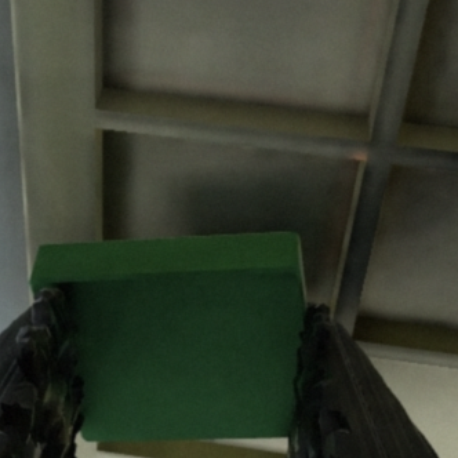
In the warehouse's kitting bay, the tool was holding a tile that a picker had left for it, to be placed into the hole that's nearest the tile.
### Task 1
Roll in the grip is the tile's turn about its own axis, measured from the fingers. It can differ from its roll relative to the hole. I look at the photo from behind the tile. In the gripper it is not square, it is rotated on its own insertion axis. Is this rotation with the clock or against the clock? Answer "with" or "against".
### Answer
against
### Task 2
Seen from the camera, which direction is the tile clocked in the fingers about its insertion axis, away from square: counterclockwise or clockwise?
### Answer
counterclockwise
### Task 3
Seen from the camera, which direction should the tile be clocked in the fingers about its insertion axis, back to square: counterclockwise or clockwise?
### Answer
clockwise
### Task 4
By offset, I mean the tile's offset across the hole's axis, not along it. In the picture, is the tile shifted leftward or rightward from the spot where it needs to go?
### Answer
It's shifted leftward.
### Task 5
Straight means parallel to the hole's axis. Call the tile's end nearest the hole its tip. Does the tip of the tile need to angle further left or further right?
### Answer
Further right
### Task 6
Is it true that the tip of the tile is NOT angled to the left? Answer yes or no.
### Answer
no
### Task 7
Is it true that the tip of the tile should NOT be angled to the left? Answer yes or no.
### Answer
yes
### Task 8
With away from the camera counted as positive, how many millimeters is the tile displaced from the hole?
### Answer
5.6 mm
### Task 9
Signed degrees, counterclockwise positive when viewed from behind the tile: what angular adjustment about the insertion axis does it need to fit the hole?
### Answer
-11
